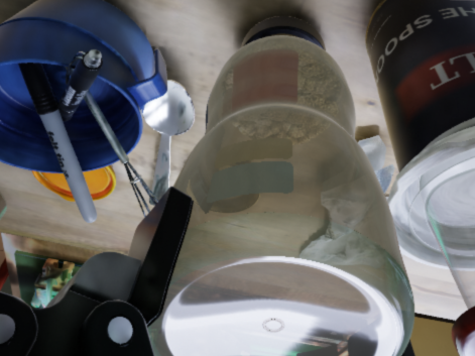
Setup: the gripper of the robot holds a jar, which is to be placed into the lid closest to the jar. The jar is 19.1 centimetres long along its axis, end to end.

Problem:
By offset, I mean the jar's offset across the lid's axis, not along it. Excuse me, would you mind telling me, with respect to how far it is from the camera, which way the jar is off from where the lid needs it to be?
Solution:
Too near the camera
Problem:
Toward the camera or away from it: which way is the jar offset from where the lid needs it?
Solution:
Toward
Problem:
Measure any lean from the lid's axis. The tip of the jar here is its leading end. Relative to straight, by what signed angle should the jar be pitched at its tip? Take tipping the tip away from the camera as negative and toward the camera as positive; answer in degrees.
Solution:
+11°
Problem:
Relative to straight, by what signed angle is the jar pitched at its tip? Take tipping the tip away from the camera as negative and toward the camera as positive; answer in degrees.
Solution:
-11°
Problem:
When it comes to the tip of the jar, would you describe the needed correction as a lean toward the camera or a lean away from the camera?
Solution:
Toward
